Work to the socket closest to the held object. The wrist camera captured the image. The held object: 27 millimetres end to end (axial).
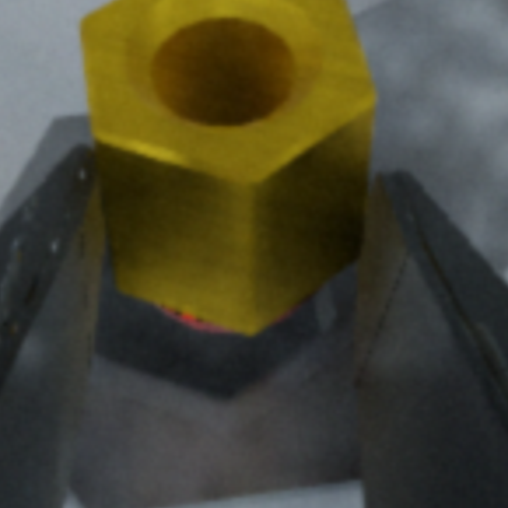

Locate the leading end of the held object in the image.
[228, 247]
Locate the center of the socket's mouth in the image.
[203, 274]
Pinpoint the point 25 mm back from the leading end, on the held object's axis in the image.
[223, 70]
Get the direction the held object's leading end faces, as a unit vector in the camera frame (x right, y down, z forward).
[0.05, 0.71, 0.71]
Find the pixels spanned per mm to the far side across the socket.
8.7
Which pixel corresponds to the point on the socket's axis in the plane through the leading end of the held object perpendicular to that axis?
[202, 231]
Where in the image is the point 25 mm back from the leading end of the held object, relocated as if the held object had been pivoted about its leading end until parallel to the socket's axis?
[229, 67]
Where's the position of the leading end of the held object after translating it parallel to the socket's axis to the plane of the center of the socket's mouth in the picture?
[228, 291]
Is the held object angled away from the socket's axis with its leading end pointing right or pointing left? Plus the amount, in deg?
Right, 1°
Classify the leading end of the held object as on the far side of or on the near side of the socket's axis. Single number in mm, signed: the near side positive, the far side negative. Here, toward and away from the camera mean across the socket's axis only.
+1.9
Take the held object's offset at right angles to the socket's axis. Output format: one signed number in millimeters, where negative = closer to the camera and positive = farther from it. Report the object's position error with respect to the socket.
-1.9
